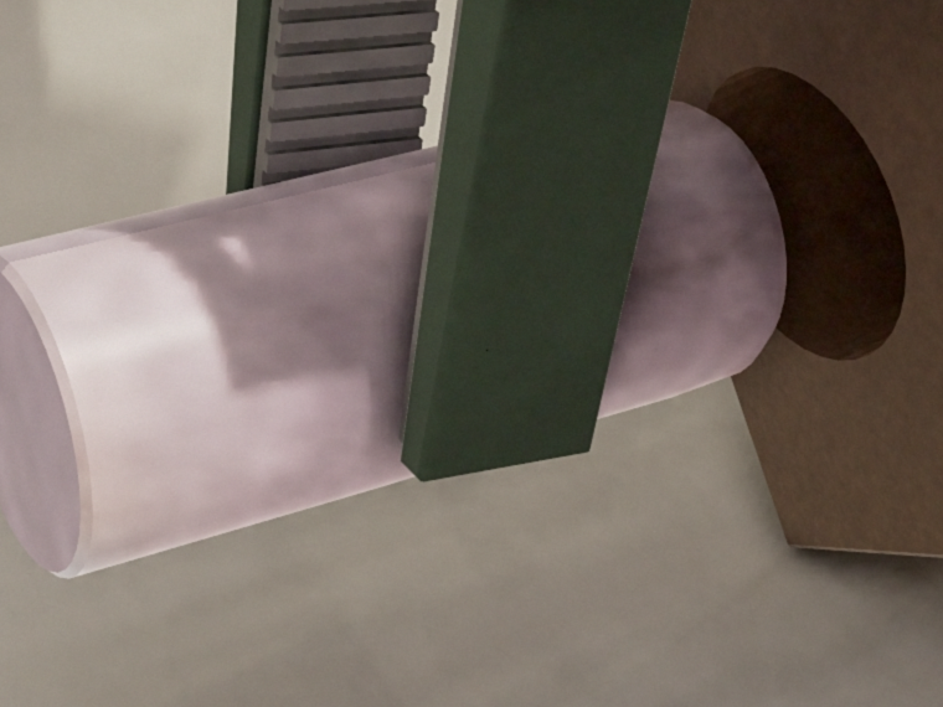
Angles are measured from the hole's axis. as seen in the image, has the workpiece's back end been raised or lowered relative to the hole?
it's been raised.
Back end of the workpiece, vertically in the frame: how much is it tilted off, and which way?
8°, up
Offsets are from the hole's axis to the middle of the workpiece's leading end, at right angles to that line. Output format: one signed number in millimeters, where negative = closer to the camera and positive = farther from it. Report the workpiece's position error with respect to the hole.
12.3
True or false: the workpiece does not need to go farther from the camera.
True
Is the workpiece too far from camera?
Yes
